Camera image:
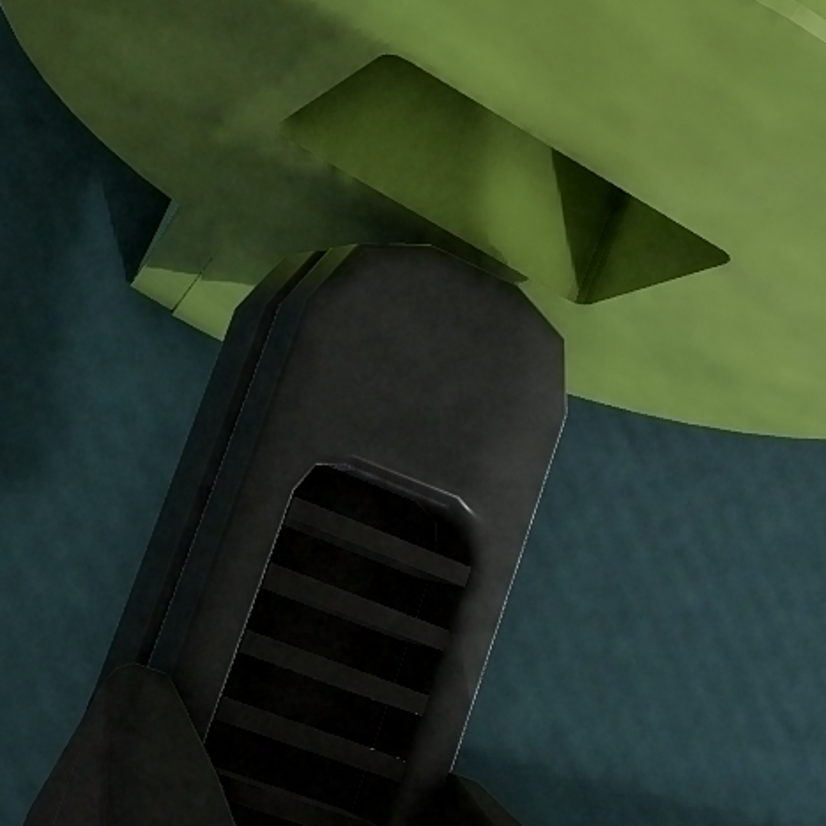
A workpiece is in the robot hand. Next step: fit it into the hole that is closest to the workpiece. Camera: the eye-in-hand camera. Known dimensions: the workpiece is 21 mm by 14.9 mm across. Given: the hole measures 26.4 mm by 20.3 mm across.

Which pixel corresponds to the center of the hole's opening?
(494, 191)

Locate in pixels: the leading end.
(429, 269)

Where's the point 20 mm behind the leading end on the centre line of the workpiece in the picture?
(337, 535)

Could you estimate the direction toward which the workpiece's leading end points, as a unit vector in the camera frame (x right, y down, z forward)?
[0.33, -0.92, 0.23]

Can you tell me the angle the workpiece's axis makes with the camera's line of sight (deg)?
77 deg

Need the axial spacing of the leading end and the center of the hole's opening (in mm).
2 mm

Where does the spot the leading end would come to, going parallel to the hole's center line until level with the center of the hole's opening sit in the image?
(441, 241)

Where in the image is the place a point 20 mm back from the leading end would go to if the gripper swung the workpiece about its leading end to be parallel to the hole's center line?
(321, 524)

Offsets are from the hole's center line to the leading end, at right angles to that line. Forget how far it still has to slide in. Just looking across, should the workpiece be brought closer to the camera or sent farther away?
closer

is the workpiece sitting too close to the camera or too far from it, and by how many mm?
too far from the camera, 12 mm

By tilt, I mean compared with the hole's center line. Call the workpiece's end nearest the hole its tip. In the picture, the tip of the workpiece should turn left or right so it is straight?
right

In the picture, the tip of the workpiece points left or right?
left

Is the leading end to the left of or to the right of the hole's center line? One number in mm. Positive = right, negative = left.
-2

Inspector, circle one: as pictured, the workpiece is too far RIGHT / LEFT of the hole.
Left

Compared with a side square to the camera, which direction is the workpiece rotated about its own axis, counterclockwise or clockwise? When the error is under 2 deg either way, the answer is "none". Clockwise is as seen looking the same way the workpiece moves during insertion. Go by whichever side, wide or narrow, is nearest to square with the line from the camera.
clockwise

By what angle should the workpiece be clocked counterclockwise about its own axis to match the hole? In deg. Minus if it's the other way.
4

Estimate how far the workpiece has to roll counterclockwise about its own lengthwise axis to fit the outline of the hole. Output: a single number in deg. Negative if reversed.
4

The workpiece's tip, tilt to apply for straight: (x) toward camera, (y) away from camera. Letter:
y

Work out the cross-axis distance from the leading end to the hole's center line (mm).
13 mm
